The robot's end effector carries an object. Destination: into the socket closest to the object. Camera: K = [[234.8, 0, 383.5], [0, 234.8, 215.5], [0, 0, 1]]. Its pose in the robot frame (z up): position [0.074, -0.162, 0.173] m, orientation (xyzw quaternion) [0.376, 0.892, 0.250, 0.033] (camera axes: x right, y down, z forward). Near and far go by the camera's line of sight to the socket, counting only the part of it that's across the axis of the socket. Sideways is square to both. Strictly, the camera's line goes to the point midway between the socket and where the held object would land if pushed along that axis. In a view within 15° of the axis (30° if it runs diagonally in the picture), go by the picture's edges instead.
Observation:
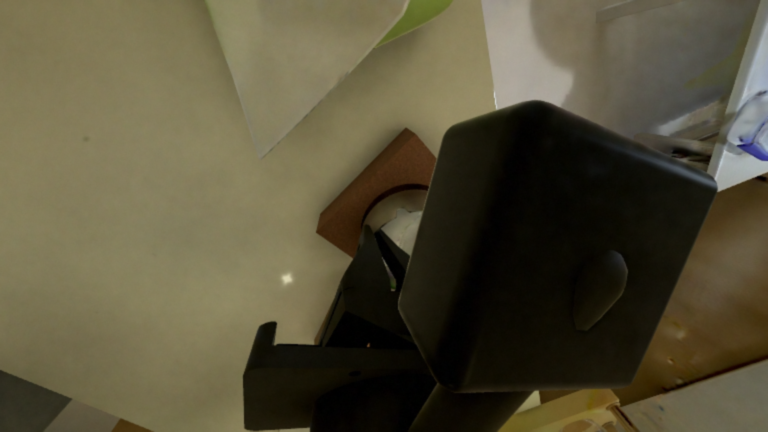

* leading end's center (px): (408, 231)
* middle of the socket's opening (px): (408, 227)
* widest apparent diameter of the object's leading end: 95 px
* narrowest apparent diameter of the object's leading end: 73 px
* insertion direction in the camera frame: [-0.13, -0.47, 0.87]
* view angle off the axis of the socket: 33.8 degrees
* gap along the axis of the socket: 5.3 mm
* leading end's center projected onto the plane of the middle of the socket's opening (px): (407, 227)
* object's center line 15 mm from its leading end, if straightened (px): (412, 240)
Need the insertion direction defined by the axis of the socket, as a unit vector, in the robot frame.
[0.00, 0.00, -1.00]
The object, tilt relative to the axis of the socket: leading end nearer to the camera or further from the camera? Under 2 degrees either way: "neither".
nearer
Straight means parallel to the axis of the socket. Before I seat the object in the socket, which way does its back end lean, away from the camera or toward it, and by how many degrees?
Away from the camera, by 5.1 degrees.
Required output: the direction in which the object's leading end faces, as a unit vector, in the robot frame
[-0.05, -0.08, -1.00]
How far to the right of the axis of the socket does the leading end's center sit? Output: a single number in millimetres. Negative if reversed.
-0.5
